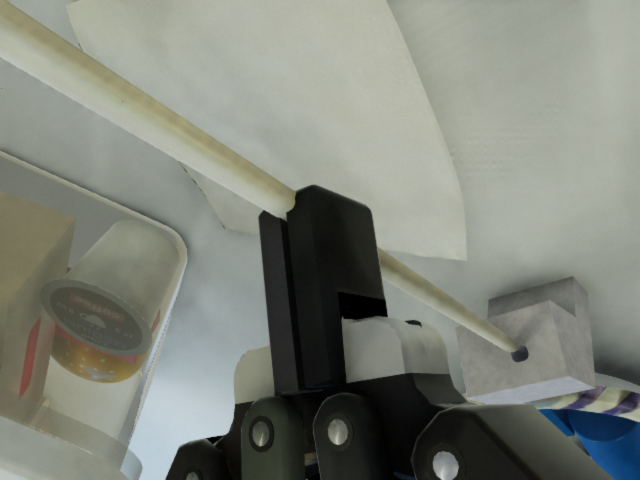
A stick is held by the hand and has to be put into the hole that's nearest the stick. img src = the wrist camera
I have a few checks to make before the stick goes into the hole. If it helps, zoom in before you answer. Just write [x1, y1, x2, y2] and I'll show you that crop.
[450, 310, 550, 410]
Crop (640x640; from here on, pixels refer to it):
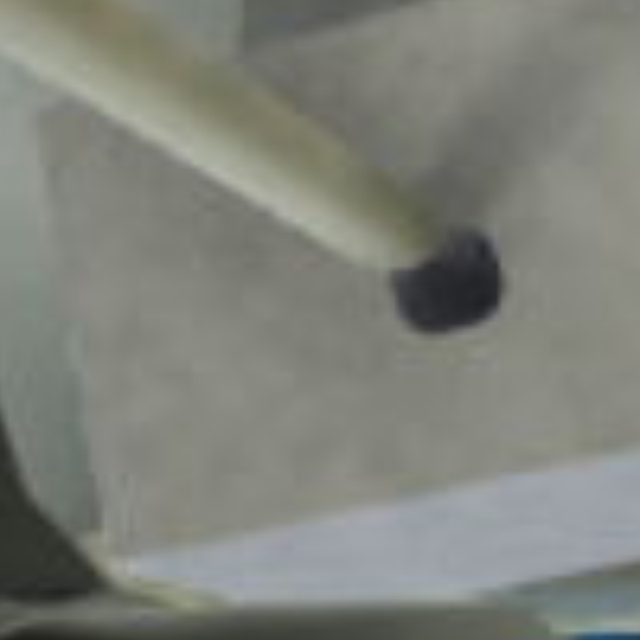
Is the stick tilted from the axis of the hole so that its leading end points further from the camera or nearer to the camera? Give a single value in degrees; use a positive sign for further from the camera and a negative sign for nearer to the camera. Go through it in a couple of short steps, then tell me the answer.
Leading end at (408, 241)
30 mm back along its center line: (162, 87)
If it were straight, that would be at (137, 116)
The difference has a component of 11.2 px nearer to the camera
At about 19.45 px/mm, that's 11.2 / 19.45 = 0.6 mm
Its tail end leans asin(0.6 / 30) = 1° that way, so its leading end points further from the camera
=> +1
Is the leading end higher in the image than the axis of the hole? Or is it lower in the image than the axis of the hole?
higher
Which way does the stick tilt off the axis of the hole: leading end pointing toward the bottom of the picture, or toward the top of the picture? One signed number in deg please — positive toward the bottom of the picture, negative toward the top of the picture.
+3
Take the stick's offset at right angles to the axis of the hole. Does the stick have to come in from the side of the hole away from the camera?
Yes
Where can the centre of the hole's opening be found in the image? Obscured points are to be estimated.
(446, 280)
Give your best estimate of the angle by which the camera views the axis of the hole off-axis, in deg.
25
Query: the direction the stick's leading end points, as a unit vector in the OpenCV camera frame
[0.62, 0.37, 0.70]
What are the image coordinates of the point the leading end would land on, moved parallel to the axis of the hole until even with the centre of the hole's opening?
(410, 242)
